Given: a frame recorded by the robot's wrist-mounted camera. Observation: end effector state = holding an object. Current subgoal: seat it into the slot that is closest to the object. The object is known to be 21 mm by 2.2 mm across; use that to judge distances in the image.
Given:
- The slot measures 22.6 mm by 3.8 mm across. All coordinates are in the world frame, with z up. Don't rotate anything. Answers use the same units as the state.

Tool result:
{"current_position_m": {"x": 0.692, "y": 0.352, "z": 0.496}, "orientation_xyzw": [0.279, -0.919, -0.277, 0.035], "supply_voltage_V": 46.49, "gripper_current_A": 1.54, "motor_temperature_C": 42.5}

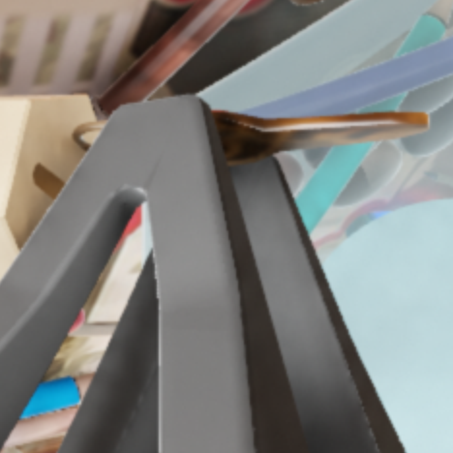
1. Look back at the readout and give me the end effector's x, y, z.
{"x": 0.692, "y": 0.352, "z": 0.496}
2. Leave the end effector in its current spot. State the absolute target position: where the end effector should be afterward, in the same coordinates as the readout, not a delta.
{"x": 0.692, "y": 0.352, "z": 0.496}
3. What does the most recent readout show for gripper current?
1.54 A
